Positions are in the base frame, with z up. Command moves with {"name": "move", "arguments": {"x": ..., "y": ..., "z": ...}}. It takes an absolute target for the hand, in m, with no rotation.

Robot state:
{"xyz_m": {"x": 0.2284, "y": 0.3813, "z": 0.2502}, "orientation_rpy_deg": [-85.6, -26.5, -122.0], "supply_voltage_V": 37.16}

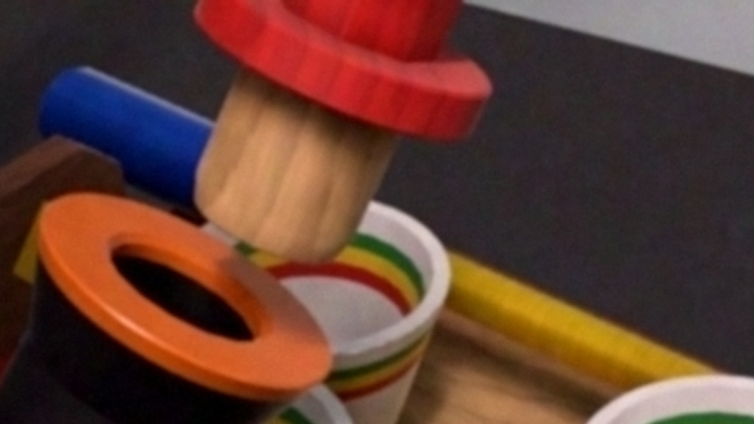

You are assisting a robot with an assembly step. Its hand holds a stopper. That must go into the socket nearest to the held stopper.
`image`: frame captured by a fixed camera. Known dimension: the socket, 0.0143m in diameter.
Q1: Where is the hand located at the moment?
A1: {"x": 0.2284, "y": 0.3813, "z": 0.2502}
